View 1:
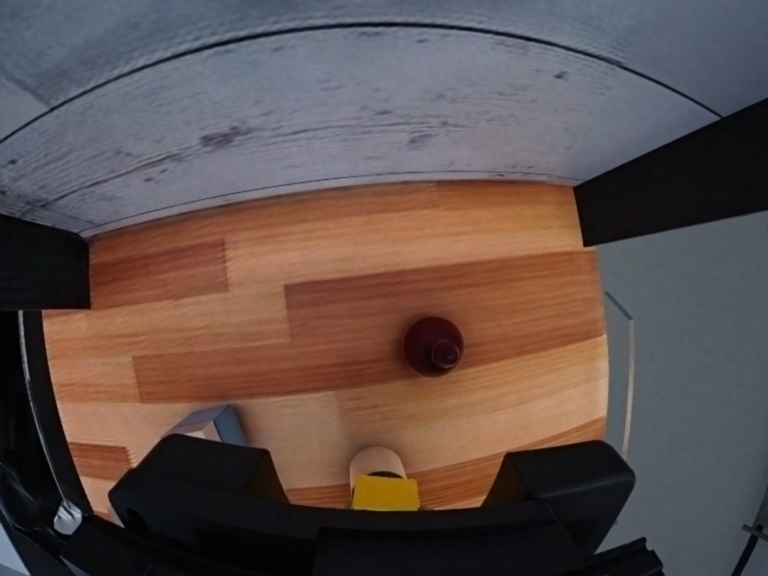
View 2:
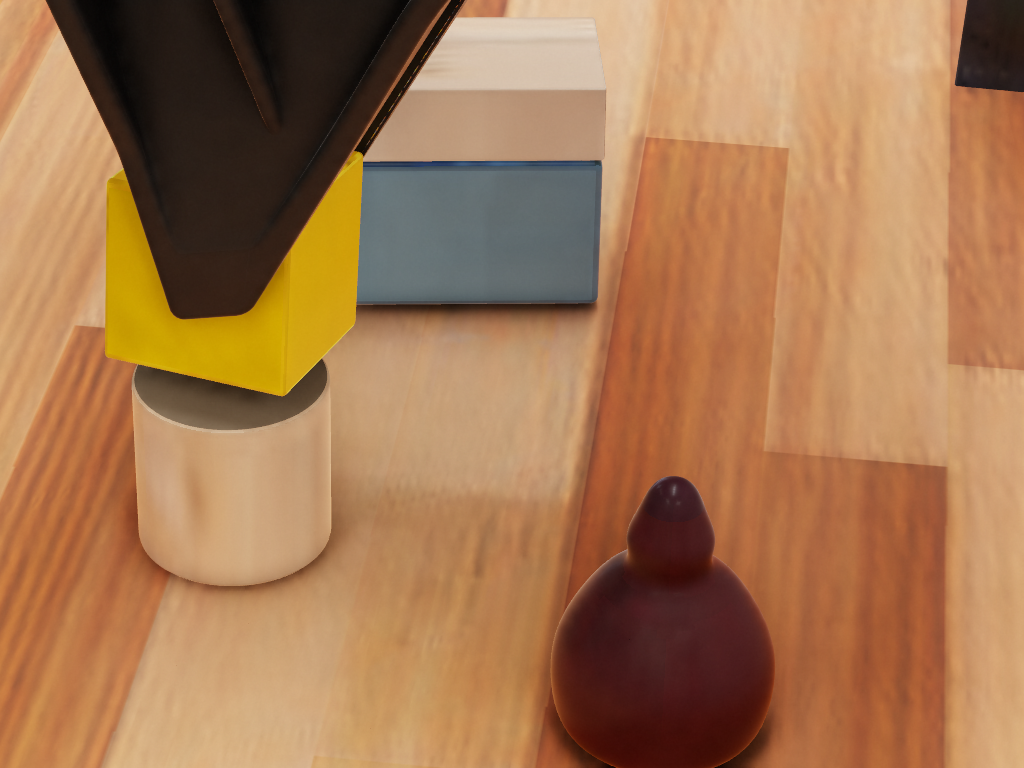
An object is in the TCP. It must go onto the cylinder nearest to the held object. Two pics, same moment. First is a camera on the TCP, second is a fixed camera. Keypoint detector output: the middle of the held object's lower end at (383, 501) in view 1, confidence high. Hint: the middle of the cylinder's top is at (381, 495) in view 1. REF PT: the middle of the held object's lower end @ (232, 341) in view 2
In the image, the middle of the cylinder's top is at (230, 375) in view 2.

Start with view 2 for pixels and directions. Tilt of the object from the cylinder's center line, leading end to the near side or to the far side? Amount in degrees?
Near side, 6 degrees
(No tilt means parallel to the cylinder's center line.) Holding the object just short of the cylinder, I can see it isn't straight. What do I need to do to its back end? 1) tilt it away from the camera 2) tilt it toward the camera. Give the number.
2
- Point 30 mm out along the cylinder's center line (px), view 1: (388, 530)
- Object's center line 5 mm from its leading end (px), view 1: (383, 506)
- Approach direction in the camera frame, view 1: [-0.11, 0.02, 0.99]
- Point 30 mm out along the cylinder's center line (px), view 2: (226, 206)
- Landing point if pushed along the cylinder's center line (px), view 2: (233, 377)
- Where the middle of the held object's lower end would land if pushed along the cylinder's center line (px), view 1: (381, 494)
